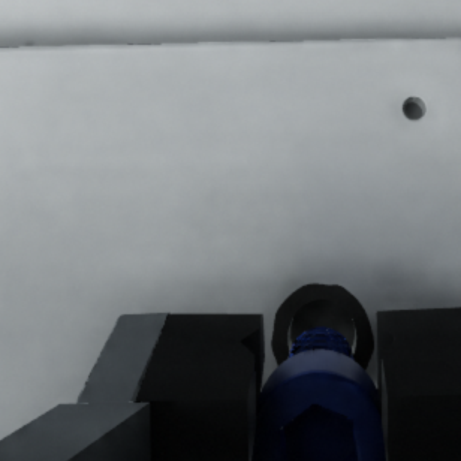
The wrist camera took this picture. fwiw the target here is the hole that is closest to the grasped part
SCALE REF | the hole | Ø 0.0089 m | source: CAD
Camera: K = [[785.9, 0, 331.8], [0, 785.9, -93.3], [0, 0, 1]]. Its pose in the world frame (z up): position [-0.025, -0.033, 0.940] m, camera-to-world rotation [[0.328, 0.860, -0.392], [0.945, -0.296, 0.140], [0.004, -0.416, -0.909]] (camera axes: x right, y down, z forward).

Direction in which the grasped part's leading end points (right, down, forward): [-0.01, 0.27, 0.96]
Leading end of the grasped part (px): (320, 361)

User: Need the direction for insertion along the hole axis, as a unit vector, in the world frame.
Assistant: [0.00, 0.00, -1.00]
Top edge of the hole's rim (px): (322, 299)
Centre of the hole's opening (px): (322, 338)

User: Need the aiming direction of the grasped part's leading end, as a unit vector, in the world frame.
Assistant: [-0.15, 0.05, -0.99]

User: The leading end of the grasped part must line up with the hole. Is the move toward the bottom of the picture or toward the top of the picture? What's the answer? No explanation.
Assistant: Up

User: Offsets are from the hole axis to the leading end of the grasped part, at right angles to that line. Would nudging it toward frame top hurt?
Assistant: No

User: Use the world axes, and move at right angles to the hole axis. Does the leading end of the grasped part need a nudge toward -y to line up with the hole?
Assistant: No
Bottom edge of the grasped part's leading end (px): (320, 399)

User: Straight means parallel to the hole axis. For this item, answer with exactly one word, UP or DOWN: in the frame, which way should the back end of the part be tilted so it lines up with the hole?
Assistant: UP

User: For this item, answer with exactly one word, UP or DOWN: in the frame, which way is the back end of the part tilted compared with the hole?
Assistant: DOWN
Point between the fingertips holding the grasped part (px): (320, 370)
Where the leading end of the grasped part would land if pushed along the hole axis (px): (320, 360)

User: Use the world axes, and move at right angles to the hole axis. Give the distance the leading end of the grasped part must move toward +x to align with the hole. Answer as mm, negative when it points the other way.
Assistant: -2.3
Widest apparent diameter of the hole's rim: 79 px
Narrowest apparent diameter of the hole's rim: 69 px
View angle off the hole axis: 4°
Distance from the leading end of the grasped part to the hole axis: 2.5 mm
